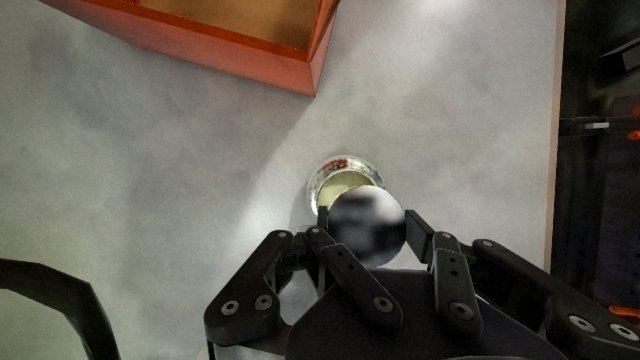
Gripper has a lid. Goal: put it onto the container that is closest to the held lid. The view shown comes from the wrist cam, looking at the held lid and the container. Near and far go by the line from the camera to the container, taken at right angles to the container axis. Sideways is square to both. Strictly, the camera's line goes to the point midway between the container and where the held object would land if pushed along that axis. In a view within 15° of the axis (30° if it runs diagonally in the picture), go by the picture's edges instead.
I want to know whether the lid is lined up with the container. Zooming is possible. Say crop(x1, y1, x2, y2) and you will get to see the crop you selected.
crop(280, 110, 460, 290)
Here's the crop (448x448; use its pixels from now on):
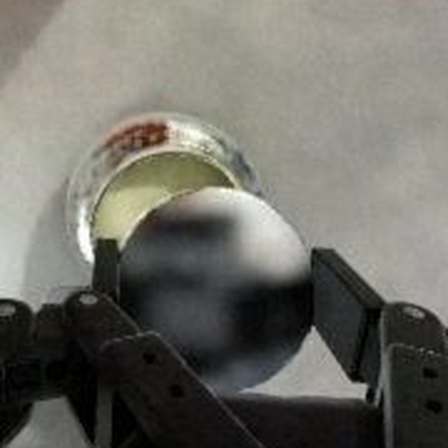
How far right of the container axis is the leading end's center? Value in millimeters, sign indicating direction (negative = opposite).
2.9
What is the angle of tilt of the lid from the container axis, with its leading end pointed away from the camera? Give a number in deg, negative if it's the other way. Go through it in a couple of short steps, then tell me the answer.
Leading end at (207, 283)
10 mm back along its center line: (213, 288)
If it were straight, that would be at (213, 295)
The difference has a component of 6.8 px towards the camera
At about 3.04 px/mm, that's 6.8 / 3.04 = 2.2 mm
Its rear end leans asin(2.2 / 10) = 13° that way, so its leading end points away from the camera
=> 13
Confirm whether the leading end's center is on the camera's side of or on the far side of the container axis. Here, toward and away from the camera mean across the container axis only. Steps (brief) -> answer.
Leading end at (207, 283), container at (173, 234)
Gap along the axis ≈ 11.4 mm
Pushed straight on, it lands at (200, 271)
Its miss has a component of 44.4 px away from the camera
Scale that way ≈ 2.73 px/mm
Offset = 44.4 / 2.73 = 16.3 mm
=> Far side
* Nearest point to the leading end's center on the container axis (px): (178, 244)
